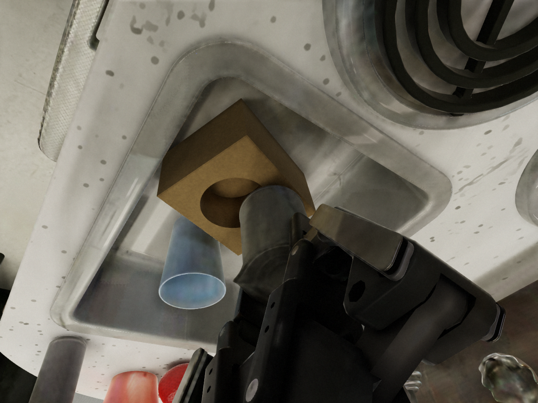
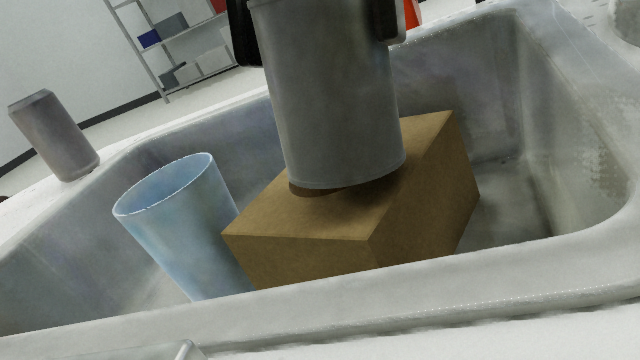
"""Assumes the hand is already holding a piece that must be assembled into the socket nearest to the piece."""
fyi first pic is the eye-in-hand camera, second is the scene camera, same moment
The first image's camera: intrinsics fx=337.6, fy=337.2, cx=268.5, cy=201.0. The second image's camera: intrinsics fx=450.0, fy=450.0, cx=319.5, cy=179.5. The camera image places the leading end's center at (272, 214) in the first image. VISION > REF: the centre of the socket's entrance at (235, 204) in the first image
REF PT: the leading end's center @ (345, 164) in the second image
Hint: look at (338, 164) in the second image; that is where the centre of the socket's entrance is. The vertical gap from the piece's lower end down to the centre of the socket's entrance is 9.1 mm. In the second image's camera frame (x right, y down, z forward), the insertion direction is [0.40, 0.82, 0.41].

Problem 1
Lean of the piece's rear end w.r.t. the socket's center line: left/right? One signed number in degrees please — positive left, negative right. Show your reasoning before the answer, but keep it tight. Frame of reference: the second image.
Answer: Leading end at (345, 164)
50 mm back along its center line: (318, 22)
If it were straight, that would be at (286, 34)
The difference has a component of 34.6 px right
At about 3.12 px/mm, that's 34.6 / 3.12 = 11.1 mm
Its rear end leans asin(11.1 / 50) = 13° that way, so its leading end points left
Answer: -13

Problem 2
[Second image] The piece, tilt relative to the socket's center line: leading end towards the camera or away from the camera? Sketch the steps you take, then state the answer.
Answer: If it were straight, the piece would be seen about 66° from end-on
It's seen about 71° from end-on
Its rear end leans 71 - 66 = 5° away from the camera, so its leading end points towards the camera
Answer: Towards

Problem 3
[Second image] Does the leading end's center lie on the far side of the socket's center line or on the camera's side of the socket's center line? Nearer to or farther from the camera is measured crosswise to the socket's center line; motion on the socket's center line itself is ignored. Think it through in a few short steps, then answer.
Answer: The second image: leading end at (345, 164), socket at (338, 164)
The first image: leading end at (272, 214), socket at (235, 204)
Let g be the gap along the axis, d the offset away from the second image's camera, and s the offset to the right in the second image
s ≈ 2.8 mm
In the second image it looks -1.2 mm out along the axis: 0.92 g + 0.4 d = -1.2
In the first image it looks 23.6 mm across the axis (right is positive): -0.97 d + 0.24 s = 23.6
Solving: g = 9.0 mm, d = -23.6 mm
Answer: Camera's side

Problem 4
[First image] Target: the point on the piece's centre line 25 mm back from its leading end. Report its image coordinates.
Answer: (276, 236)

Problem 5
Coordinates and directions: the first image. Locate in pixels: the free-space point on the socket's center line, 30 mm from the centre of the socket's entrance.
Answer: (237, 238)

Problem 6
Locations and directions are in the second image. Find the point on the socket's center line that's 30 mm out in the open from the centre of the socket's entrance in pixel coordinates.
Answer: (308, 101)

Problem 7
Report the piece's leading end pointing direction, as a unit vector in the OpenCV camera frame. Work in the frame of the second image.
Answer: [0.20, 0.92, 0.34]

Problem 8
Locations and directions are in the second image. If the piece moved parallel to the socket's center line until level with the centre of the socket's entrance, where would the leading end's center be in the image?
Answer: (355, 185)

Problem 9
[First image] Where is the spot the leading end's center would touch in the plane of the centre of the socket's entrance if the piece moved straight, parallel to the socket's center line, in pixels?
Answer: (270, 204)
